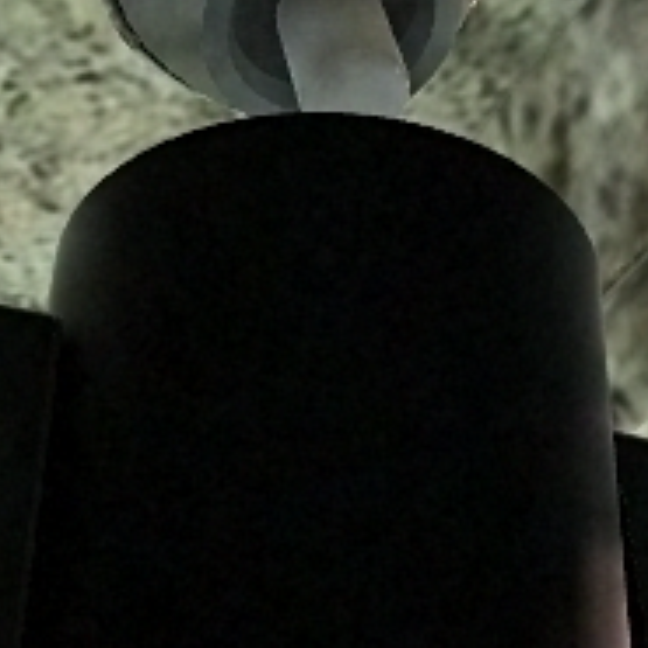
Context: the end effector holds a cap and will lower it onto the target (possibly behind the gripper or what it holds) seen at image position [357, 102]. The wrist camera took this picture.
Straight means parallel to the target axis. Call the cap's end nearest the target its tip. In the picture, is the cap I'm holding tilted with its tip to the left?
No

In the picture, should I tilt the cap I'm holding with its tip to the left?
Yes

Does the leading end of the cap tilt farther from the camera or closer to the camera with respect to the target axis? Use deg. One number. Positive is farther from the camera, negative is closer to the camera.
-4

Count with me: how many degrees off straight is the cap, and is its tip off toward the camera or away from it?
4 degrees, toward the camera.

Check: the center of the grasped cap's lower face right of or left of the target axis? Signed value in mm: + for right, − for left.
-9.0

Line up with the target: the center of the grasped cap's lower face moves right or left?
Right
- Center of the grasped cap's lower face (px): (324, 303)
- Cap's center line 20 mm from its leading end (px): (315, 486)
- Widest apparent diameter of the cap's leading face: 545 px
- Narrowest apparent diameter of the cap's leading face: 331 px
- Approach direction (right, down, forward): [-0.16, -0.77, 0.62]
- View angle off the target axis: 40°
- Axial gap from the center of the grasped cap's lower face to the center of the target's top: 27.0 mm
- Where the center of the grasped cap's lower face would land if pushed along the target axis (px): (276, 125)
